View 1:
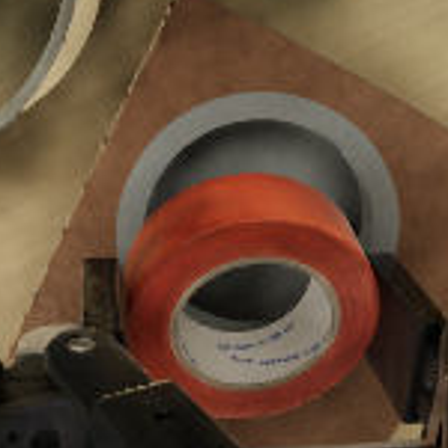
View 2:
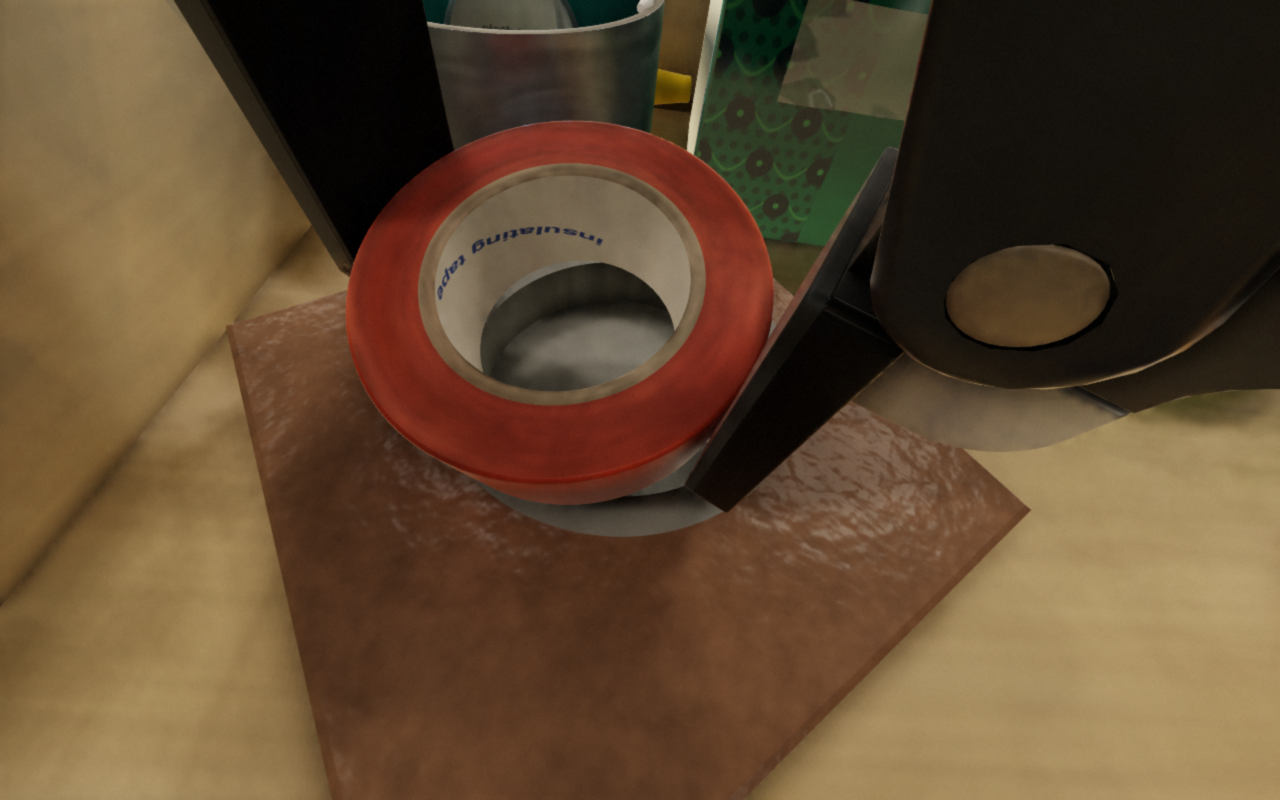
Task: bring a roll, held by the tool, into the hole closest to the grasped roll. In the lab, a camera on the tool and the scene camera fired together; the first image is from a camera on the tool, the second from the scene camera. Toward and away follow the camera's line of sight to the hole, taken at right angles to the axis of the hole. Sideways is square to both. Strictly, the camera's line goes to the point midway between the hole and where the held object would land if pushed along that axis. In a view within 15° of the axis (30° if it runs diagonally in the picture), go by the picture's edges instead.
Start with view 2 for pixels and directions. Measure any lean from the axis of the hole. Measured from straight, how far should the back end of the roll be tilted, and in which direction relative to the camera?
14°, away from the camera
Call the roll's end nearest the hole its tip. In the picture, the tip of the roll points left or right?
right
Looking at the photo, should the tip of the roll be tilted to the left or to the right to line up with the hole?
To the left.
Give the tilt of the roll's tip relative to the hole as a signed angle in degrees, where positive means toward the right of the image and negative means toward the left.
+4°
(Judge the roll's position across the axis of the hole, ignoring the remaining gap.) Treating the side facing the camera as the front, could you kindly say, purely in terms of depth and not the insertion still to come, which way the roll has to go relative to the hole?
Toward the back
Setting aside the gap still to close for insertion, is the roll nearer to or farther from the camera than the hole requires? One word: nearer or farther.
nearer
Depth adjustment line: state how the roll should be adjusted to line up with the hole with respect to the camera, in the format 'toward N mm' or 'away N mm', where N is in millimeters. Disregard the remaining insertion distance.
away 4 mm
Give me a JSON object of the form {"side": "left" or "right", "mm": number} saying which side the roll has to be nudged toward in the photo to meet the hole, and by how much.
{"side": "right", "mm": 8}
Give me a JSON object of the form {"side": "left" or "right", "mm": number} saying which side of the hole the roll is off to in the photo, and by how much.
{"side": "left", "mm": 8}
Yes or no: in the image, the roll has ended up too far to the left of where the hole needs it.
Yes
